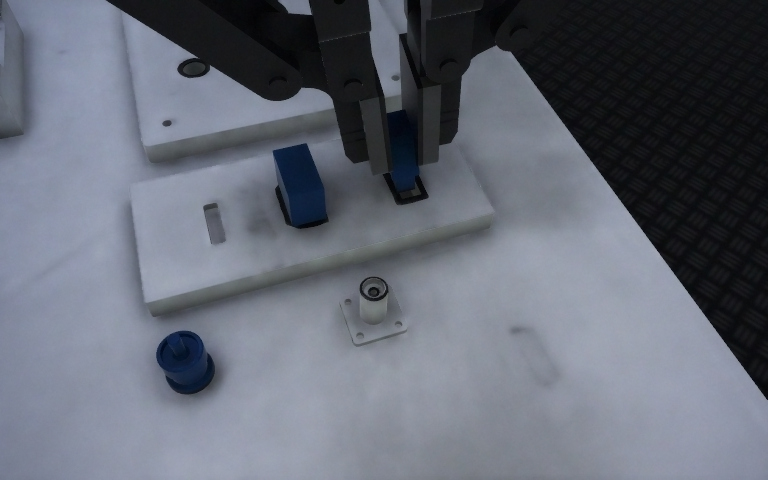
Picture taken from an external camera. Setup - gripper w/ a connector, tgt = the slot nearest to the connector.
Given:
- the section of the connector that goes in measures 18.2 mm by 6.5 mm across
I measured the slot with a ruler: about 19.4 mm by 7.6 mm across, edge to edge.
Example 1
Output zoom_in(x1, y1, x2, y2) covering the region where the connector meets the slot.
zoom_in(310, 90, 460, 240)
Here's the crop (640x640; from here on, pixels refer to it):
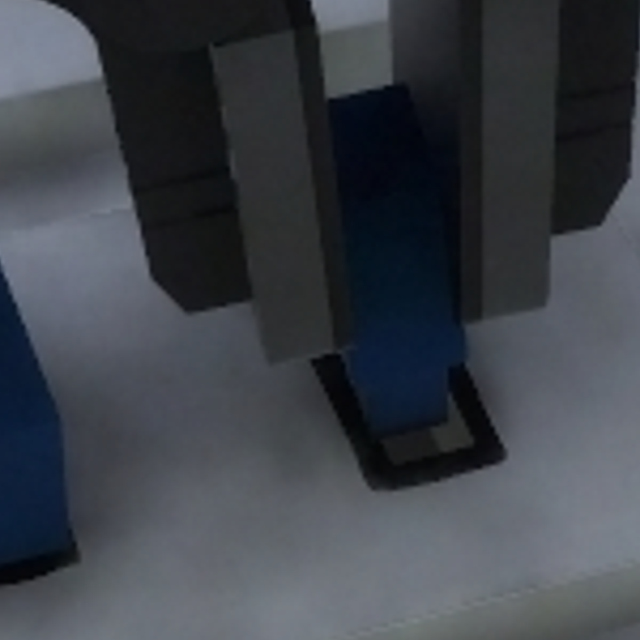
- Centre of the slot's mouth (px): [394, 368]
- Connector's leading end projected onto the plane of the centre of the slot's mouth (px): [381, 358]
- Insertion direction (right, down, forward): [-0.03, 0.59, 0.81]
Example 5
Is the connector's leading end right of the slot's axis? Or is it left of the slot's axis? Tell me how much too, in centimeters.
Left, 0.11 cm
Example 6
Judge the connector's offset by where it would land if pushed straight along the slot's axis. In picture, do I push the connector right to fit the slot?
Yes
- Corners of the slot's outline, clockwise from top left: [312, 297], [397, 277], [479, 443], [391, 465]
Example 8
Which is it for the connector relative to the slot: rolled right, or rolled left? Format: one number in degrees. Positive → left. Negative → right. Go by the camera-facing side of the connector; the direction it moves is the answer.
5.7
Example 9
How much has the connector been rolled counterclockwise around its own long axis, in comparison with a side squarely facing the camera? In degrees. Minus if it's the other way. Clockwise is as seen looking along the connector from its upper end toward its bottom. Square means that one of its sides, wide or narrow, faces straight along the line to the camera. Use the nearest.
10.7
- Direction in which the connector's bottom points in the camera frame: [0.07, 0.47, 0.88]
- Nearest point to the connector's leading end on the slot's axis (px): [395, 352]
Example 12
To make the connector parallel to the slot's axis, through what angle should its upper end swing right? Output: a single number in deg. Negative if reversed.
5.0
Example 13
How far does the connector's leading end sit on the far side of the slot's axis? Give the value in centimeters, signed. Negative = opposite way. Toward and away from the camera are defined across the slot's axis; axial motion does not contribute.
0.10
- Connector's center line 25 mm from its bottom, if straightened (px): [400, 112]
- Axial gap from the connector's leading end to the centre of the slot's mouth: 0.20 cm
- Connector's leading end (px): [382, 342]
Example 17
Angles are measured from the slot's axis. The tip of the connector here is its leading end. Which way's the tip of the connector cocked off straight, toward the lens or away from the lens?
Away
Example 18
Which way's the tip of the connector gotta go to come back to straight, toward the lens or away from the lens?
Toward
